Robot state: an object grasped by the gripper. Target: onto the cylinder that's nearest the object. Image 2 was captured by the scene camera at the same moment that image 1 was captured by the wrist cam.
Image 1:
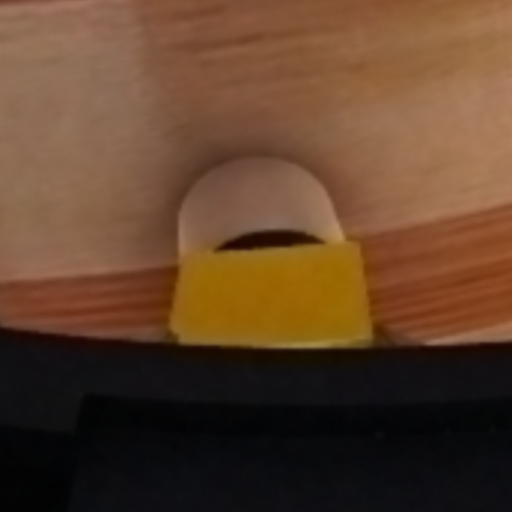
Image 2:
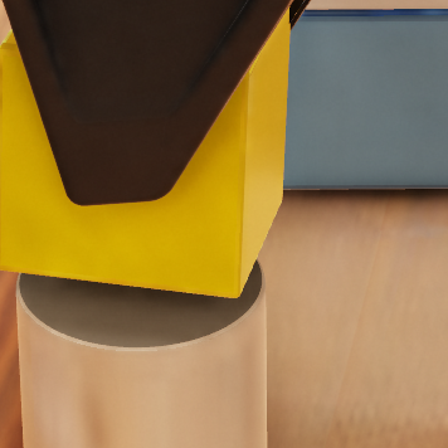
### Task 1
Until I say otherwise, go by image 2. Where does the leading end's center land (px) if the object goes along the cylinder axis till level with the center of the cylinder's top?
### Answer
(143,281)
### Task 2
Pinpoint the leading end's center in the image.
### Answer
(142,236)
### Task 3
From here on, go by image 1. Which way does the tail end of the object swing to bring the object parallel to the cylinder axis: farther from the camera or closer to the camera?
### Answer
Farther
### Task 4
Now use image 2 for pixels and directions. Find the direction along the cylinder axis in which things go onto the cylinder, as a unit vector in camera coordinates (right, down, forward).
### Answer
[-0.02, 0.84, 0.55]
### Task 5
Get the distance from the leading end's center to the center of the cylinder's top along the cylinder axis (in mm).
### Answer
7 mm
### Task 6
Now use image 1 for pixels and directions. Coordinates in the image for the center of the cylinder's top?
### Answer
(272,301)
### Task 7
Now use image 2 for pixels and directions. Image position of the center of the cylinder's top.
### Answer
(140,279)
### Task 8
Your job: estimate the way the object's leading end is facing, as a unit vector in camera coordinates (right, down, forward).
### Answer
[-0.07, 0.89, 0.45]
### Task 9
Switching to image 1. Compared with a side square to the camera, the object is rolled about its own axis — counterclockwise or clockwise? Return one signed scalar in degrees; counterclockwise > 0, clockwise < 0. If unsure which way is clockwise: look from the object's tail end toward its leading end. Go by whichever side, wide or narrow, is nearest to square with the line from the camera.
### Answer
6
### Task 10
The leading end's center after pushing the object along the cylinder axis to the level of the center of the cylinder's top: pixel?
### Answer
(274,298)
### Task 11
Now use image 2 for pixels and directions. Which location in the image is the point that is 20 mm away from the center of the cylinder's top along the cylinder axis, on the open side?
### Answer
(137,138)
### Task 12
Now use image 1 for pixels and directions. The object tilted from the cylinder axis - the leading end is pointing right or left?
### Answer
Right
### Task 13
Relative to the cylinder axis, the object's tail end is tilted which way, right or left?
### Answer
Left
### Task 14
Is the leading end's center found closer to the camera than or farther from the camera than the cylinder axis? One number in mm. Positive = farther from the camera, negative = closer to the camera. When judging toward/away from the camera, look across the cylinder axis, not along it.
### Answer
0
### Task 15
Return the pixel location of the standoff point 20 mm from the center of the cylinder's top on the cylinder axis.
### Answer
(286,367)
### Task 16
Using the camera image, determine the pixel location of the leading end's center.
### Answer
(278,319)
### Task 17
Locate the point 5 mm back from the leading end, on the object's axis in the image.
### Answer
(278,335)
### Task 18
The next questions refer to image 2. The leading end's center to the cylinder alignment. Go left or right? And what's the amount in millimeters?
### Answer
0 mm
